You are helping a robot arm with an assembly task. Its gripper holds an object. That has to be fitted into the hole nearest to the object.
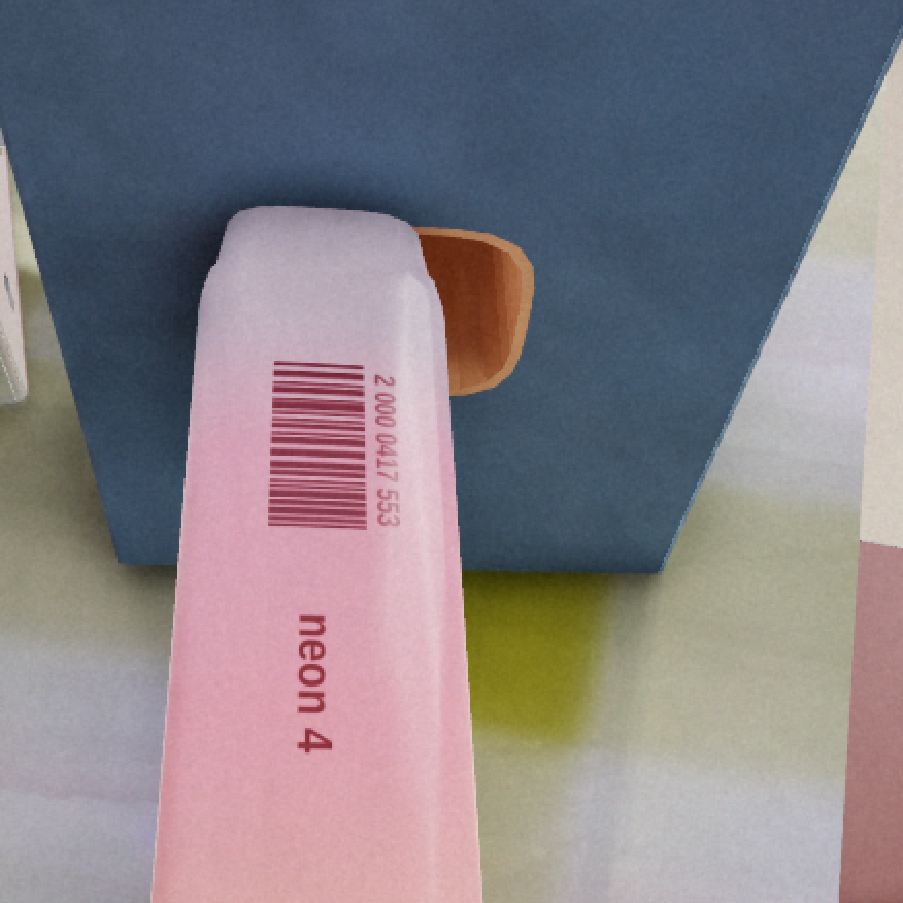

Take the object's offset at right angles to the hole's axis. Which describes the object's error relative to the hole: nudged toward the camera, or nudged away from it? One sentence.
It's nudged toward the camera.
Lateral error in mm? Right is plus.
-6.9 mm
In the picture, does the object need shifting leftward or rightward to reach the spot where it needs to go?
It needs shifting rightward.
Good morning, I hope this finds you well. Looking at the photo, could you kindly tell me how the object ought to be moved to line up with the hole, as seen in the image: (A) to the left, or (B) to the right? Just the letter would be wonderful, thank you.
B
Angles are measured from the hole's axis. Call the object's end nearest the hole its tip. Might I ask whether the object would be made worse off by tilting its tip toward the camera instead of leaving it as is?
No
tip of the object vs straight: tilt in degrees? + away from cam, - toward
+5°
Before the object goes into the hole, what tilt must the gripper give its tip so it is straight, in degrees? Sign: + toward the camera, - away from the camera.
+5°
